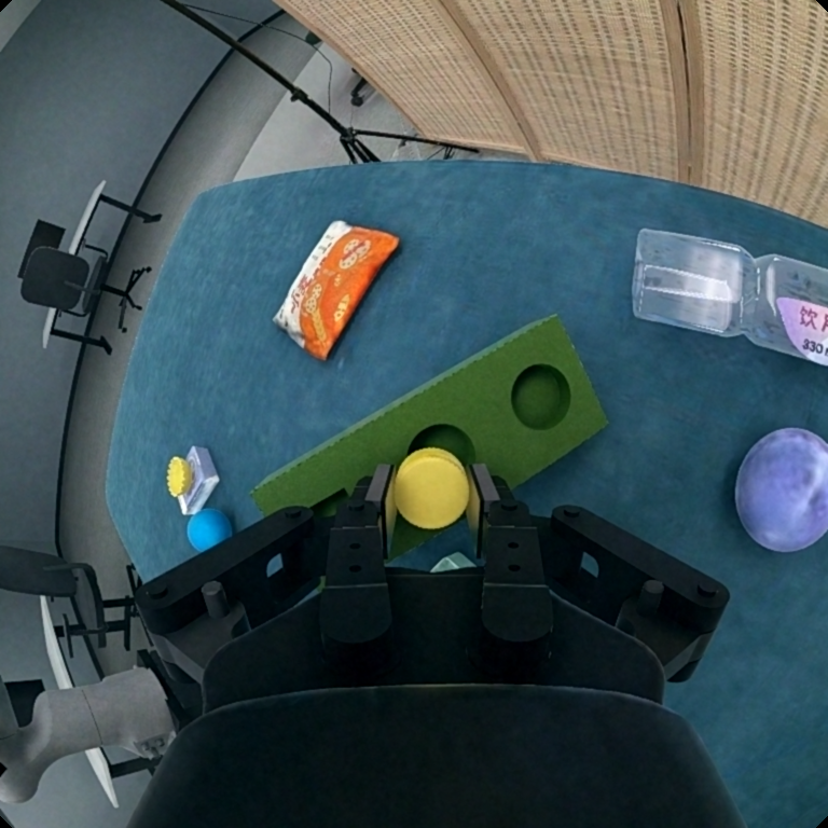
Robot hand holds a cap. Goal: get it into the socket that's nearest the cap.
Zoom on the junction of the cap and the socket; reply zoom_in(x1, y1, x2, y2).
zoom_in(330, 410, 530, 610)
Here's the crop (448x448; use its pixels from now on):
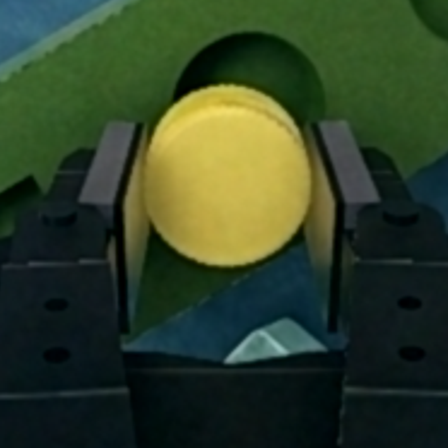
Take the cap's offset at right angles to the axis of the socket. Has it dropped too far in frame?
Yes
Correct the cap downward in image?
No
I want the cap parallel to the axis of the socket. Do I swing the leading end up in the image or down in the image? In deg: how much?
0 degrees
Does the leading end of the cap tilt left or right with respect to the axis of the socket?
Right
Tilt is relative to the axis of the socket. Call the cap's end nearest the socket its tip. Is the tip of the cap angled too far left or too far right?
Too far right
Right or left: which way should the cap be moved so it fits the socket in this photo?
right
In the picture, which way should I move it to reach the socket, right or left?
right
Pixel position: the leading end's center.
(226, 161)
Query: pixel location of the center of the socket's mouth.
(249, 109)
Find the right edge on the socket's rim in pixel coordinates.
(325, 107)
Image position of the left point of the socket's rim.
(171, 111)
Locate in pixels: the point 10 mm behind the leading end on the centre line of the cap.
(227, 174)
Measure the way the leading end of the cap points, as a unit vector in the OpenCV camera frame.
[0.04, -0.07, 1.00]
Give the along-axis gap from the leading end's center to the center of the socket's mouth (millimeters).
5.1
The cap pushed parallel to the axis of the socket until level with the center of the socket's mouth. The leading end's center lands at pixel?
(222, 155)
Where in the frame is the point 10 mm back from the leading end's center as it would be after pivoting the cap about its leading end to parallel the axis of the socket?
(235, 174)
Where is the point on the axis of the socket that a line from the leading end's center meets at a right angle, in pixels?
(254, 114)
